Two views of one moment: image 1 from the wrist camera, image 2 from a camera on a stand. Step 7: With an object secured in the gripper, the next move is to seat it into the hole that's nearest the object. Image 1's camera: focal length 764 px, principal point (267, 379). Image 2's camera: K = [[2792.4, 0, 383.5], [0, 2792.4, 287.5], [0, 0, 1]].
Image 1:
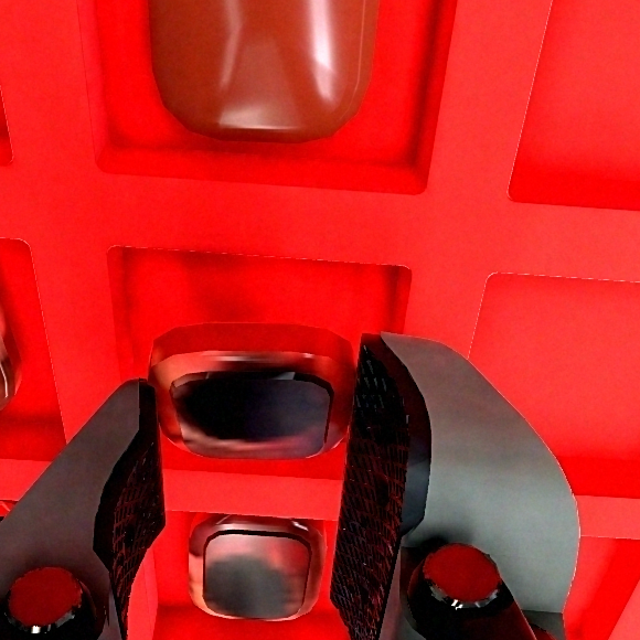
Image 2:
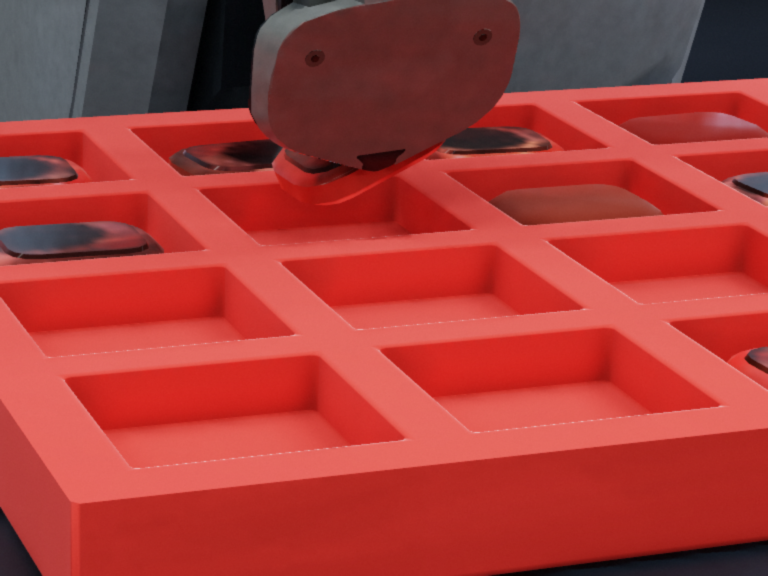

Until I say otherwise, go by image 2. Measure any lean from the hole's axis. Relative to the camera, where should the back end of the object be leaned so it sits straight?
Away from the camera

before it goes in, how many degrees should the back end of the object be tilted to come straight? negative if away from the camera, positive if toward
-10.5°

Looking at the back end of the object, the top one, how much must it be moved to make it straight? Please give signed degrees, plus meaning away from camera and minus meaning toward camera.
+10.5°

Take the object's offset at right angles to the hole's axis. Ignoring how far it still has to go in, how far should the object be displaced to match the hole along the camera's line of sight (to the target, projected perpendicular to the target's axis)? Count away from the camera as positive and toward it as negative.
-3.6 mm

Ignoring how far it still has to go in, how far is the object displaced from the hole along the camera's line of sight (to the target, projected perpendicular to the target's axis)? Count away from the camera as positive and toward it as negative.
+3.6 mm

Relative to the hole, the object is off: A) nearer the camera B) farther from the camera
B

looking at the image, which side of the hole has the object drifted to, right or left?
right

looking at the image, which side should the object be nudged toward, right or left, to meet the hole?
left

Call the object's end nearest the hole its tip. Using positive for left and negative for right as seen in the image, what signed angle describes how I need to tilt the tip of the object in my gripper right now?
22.0°

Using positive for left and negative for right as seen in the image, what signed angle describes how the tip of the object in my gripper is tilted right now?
-22.0°
